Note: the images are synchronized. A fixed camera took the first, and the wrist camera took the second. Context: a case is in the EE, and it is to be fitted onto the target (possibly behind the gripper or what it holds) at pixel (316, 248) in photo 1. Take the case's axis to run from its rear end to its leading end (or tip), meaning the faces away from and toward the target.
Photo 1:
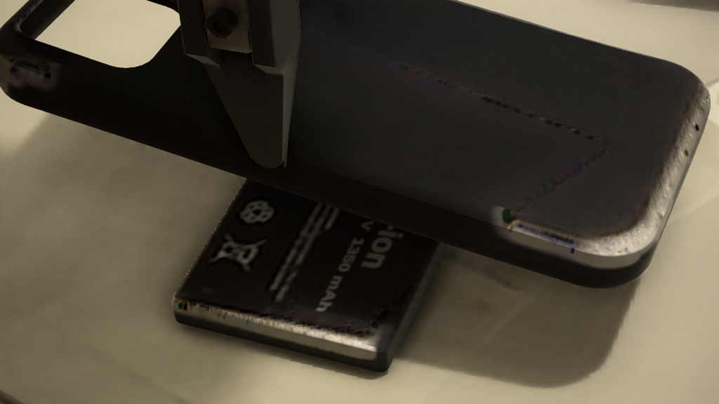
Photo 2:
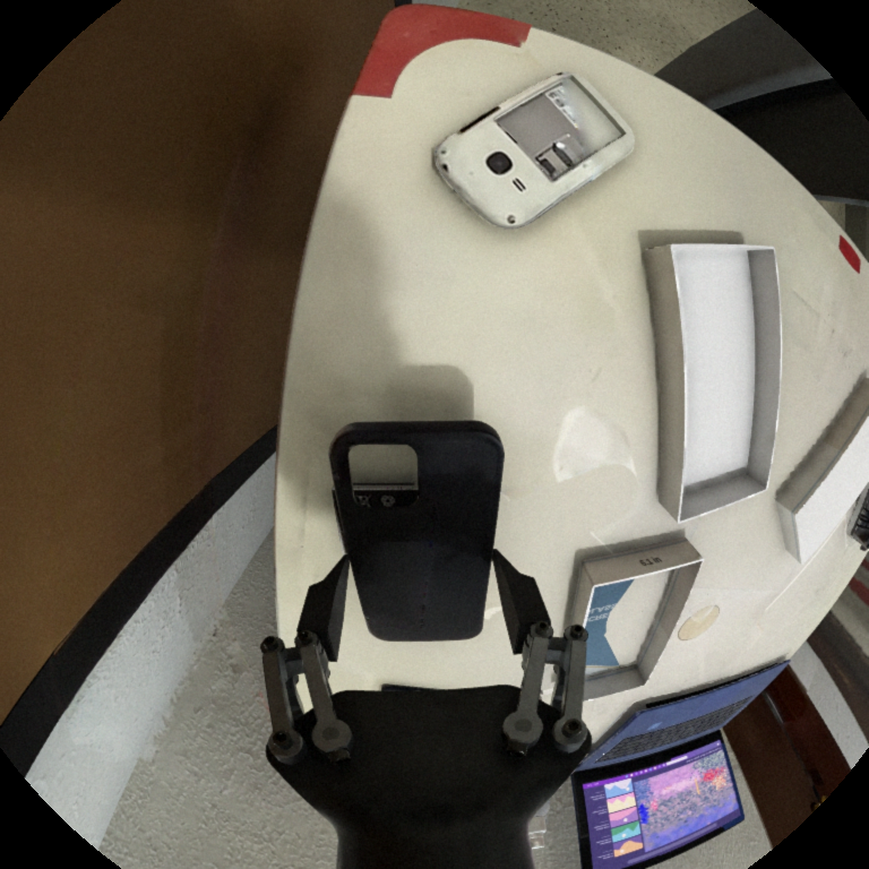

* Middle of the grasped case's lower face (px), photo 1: (350, 102)
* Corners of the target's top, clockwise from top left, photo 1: (256, 157), (459, 198), (385, 353), (165, 300)
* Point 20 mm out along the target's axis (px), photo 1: (308, 185)
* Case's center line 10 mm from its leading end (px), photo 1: (354, 69)
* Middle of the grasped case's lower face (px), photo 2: (421, 551)
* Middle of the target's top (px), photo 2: (378, 527)
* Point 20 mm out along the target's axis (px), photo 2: (372, 547)
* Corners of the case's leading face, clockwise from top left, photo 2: (327, 422), (501, 416), (479, 624), (372, 628)
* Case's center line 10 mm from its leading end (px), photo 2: (421, 565)
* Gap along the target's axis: 22.9 mm
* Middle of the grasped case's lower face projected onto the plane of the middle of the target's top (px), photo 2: (423, 527)
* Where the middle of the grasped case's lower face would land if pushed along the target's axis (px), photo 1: (357, 175)
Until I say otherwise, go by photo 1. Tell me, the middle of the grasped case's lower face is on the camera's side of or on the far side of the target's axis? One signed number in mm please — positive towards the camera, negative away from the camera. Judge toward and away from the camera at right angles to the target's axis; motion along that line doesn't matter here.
-24.3
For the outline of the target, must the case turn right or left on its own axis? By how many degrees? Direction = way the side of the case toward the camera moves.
0°
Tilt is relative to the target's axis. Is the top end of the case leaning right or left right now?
Right
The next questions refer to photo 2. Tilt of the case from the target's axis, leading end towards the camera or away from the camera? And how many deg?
7° towards
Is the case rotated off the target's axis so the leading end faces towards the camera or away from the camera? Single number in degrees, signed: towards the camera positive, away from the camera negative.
7
